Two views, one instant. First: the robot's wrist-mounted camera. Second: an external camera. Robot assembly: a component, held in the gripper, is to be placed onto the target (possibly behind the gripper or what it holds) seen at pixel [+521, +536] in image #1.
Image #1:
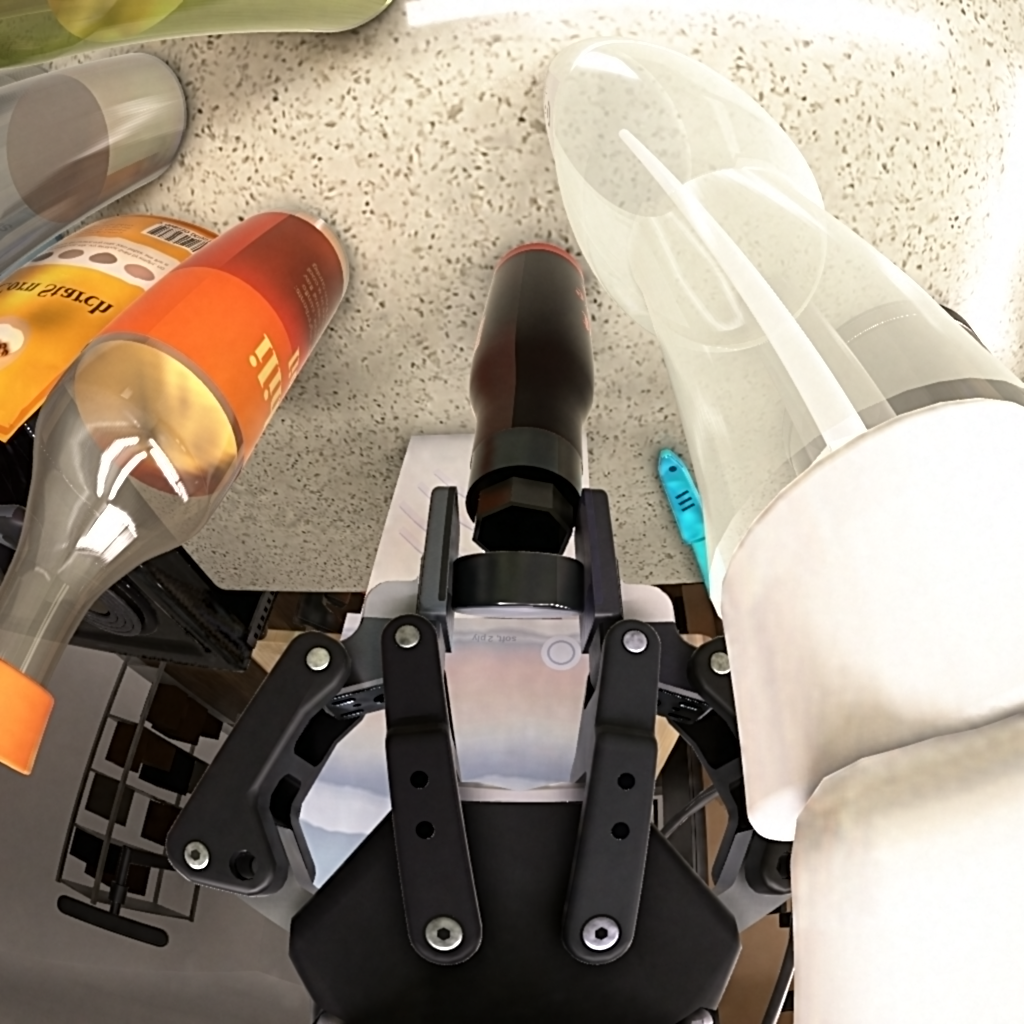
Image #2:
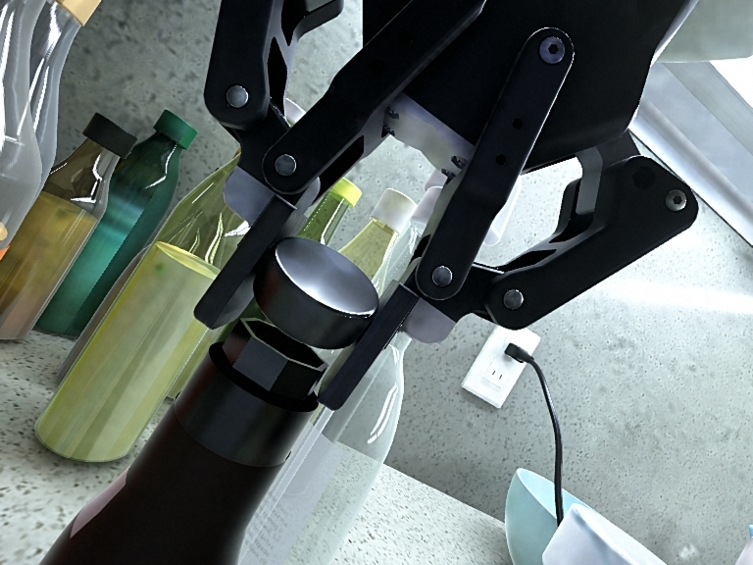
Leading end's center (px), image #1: (518, 563)
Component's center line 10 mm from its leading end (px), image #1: (517, 603)
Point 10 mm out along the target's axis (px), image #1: (519, 566)
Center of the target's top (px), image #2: (286, 342)
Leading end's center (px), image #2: (308, 306)
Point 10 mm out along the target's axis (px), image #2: (306, 311)
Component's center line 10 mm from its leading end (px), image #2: (325, 280)
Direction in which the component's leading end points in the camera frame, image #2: [-0.55, 0.74, 0.40]
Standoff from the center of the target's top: 11.0 mm
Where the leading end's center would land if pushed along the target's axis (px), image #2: (287, 340)
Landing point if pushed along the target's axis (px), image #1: (520, 529)
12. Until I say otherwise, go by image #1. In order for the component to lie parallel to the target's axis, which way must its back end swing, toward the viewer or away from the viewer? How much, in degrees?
Toward, 26.0°
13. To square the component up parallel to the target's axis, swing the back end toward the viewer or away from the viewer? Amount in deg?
Toward, 26.0°
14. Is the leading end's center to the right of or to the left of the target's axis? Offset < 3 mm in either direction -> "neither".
neither
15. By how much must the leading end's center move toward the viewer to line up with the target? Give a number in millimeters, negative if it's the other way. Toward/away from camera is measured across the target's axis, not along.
-2.8
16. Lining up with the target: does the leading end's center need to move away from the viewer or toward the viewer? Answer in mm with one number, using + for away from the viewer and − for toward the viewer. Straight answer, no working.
+2.8
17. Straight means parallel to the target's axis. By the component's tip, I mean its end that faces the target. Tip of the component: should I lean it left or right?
Right.
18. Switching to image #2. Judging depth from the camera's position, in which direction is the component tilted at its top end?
Toward the camera's position
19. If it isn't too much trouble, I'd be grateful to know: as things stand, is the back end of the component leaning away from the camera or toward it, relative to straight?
Toward
